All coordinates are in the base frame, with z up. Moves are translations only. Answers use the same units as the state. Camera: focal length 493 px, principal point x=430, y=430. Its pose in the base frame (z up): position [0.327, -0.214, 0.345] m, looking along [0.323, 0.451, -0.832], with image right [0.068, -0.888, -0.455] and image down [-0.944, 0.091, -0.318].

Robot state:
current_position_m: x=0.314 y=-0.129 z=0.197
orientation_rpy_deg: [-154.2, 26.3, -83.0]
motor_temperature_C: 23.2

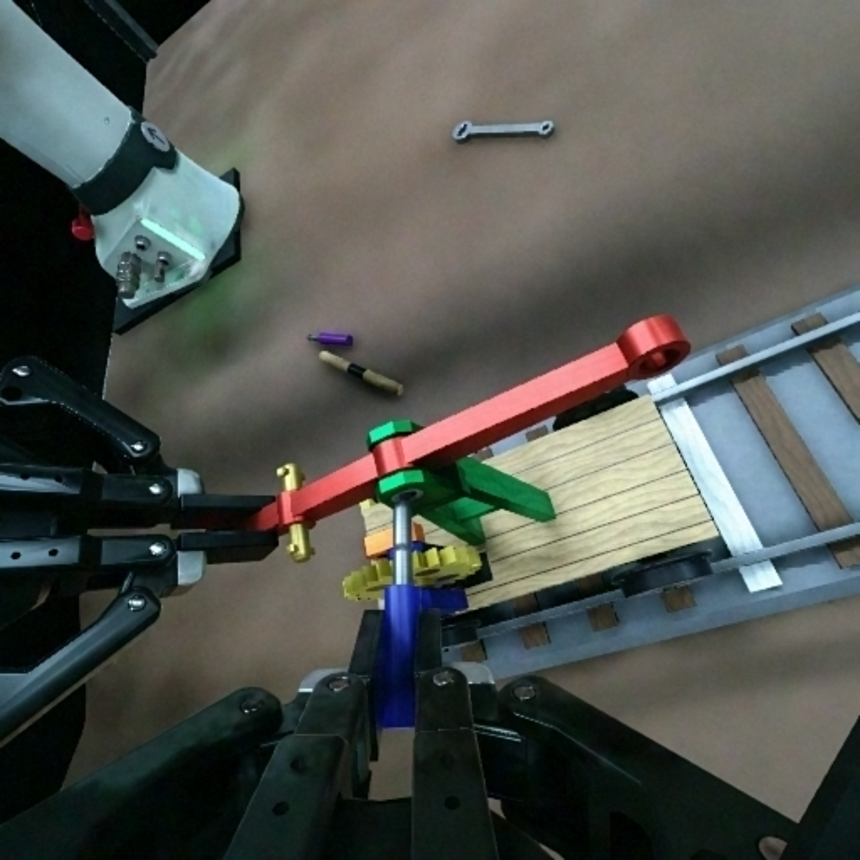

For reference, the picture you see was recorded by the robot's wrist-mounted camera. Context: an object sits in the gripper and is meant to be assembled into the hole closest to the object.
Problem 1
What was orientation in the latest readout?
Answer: [-154.2, 26.3, -83.0]
